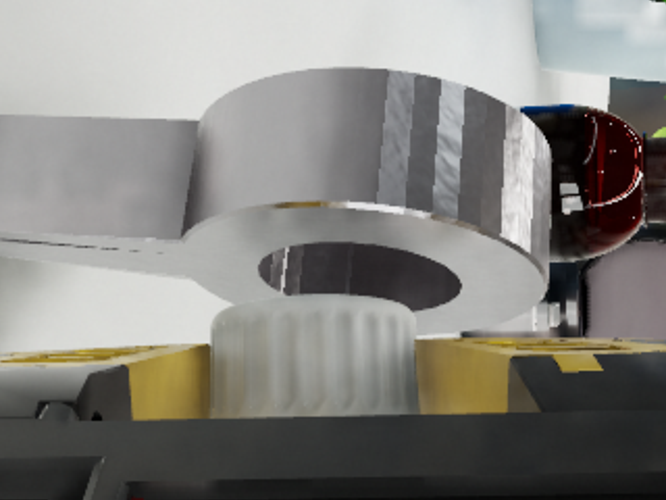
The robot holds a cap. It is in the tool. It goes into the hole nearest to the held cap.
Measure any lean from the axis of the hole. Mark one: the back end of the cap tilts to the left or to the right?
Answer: right

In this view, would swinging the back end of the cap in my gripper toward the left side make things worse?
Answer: No

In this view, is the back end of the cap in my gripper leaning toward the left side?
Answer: No

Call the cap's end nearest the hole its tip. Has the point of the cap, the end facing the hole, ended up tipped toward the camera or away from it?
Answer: Toward the camera

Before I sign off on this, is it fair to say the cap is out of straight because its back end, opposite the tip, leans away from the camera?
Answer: Yes

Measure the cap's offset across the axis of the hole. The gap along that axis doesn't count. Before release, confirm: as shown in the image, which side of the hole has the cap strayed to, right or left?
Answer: Left

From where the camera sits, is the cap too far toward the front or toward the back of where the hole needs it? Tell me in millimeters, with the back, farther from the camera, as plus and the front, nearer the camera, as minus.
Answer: -5.5 mm

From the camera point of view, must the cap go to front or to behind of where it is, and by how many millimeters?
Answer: To behind, 5.5 mm
